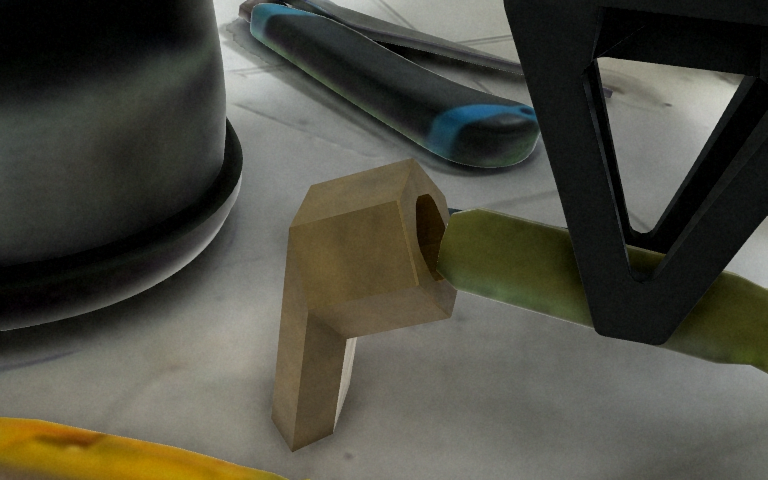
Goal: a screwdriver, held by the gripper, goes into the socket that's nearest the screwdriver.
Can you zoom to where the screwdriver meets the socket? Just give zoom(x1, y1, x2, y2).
zoom(370, 90, 610, 330)
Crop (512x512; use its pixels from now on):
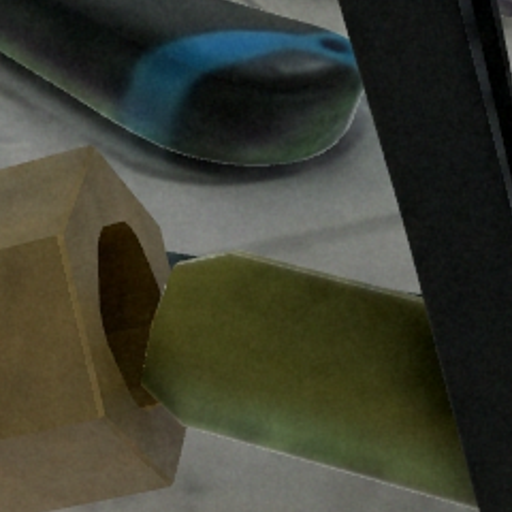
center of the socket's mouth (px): (134, 314)
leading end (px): (152, 320)
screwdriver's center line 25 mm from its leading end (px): (384, 385)
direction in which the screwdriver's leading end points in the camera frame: [-0.95, -0.27, 0.15]
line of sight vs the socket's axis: 71°
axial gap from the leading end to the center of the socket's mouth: 2.9 mm
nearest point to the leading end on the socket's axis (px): (159, 308)
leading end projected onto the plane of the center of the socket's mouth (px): (126, 326)
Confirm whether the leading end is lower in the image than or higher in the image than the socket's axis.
lower
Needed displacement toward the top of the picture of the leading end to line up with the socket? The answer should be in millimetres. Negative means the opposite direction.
+1.1
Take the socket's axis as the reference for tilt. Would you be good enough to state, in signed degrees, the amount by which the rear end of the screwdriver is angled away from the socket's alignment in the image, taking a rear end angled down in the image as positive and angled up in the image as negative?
+29°
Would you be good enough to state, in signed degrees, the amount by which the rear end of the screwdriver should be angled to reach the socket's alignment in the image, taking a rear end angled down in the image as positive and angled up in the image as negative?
-29°
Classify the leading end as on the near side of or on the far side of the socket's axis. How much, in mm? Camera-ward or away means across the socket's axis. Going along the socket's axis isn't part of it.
near side, 3.5 mm
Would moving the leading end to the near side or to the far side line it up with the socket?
far side
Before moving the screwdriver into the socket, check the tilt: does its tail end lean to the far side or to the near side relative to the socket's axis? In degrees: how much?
far side, 12°
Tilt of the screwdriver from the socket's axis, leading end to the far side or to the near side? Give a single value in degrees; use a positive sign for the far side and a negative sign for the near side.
-12
